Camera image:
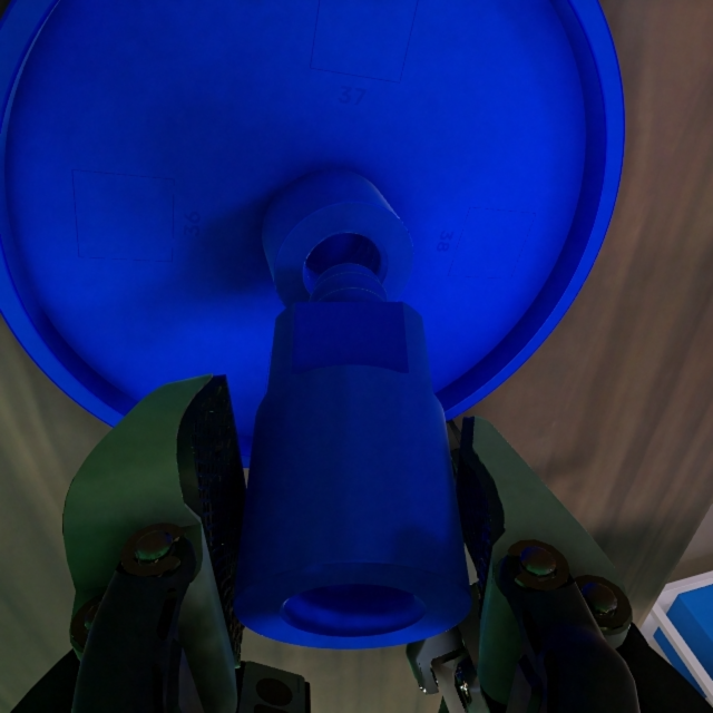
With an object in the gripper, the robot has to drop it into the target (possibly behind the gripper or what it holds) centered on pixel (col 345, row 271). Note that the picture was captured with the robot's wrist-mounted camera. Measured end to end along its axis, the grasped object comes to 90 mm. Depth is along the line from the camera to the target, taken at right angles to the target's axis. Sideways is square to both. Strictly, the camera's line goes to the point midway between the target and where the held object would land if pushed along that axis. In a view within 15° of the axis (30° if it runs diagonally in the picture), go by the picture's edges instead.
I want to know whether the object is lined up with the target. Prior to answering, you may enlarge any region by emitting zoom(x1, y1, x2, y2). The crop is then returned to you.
zoom(190, 80, 600, 490)
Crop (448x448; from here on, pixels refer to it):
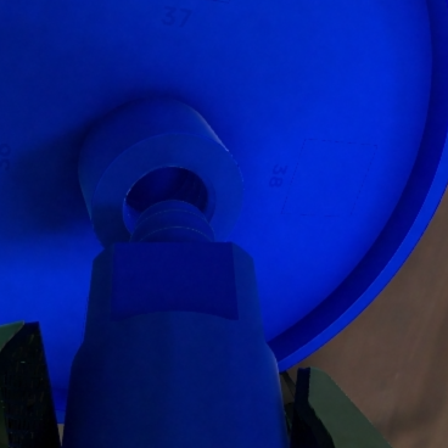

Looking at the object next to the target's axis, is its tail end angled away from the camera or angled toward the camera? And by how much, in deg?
3.5° away

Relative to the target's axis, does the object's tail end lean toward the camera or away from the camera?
Away

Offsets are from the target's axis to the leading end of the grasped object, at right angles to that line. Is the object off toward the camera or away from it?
toward

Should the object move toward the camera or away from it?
away

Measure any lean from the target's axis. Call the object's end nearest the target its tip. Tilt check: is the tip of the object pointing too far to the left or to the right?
right

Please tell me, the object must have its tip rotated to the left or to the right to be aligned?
To the left.
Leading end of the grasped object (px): [172, 223]
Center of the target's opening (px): [169, 208]
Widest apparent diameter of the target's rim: 94 px
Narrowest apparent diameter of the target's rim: 79 px
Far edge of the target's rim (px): [186, 243]
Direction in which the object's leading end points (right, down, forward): [-0.02, -0.74, 0.68]
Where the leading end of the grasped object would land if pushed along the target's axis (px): [162, 203]
